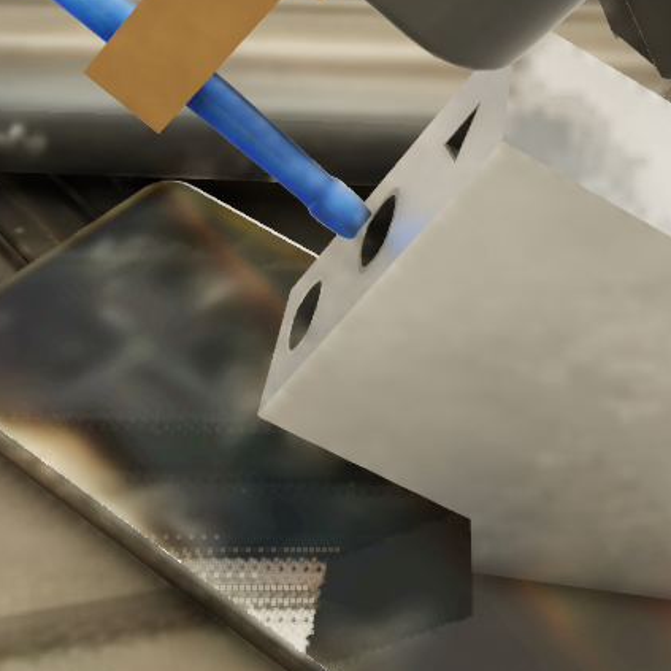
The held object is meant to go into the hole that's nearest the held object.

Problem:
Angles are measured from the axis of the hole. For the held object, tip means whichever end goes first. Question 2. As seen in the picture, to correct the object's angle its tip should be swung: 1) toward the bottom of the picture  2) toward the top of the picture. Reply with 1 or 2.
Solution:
2

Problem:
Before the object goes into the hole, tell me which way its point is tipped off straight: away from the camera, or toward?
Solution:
Toward

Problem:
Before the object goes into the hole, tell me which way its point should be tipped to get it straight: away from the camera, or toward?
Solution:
Away
